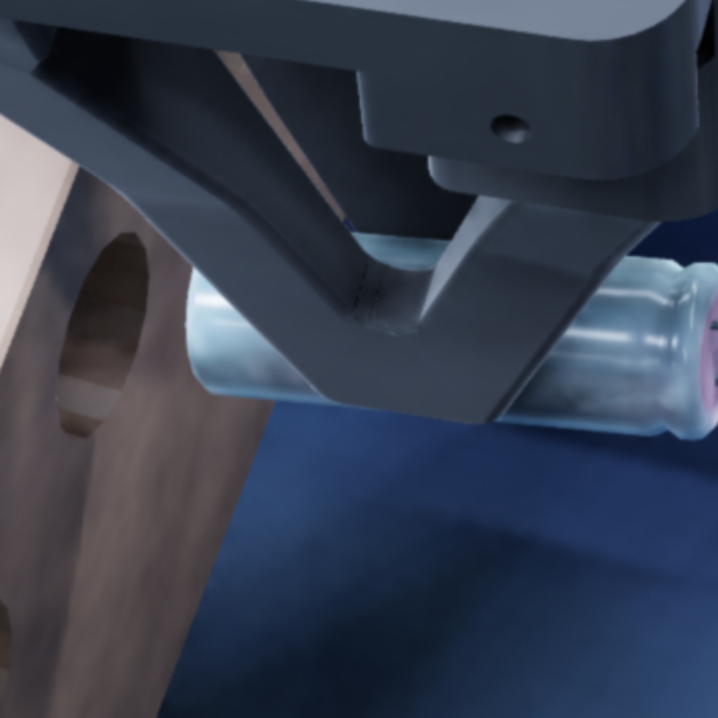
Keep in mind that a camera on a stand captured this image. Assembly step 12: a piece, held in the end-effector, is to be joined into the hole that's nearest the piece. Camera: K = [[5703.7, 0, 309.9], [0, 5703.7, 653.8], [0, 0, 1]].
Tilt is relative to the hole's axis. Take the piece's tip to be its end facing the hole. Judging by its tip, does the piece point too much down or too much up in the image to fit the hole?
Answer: down

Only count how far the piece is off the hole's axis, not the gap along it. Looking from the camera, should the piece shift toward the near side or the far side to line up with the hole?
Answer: Far side

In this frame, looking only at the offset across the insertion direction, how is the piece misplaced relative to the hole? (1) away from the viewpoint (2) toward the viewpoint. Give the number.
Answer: 2

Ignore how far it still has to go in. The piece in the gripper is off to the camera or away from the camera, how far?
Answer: To the camera, 7 mm.

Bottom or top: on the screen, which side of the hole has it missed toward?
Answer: top

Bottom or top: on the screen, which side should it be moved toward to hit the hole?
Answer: bottom
